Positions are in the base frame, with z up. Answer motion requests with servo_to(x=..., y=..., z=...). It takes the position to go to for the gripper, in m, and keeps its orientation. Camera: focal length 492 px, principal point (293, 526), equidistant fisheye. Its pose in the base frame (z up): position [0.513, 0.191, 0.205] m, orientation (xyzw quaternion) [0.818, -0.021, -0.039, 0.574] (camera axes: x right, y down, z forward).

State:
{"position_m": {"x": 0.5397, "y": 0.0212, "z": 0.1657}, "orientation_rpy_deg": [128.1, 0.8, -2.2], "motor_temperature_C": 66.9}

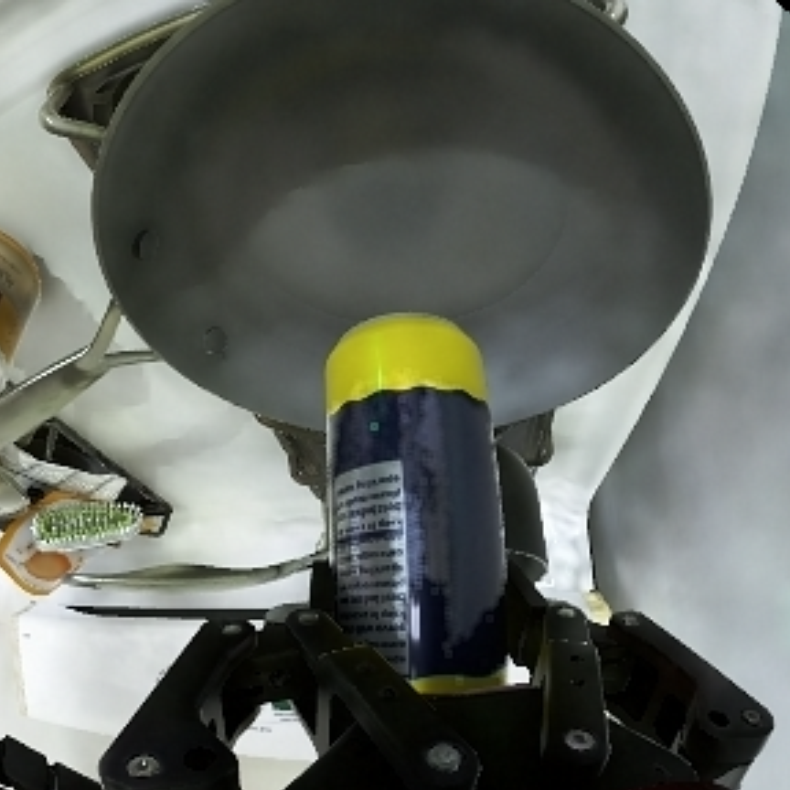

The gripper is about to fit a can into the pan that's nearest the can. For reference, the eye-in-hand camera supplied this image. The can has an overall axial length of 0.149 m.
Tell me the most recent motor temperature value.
66.9 C

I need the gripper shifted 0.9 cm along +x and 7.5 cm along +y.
servo_to(x=0.5487, y=0.0962, z=0.1657)

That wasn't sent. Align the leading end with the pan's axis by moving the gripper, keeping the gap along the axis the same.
servo_to(x=0.5424, y=0.0508, z=0.1657)
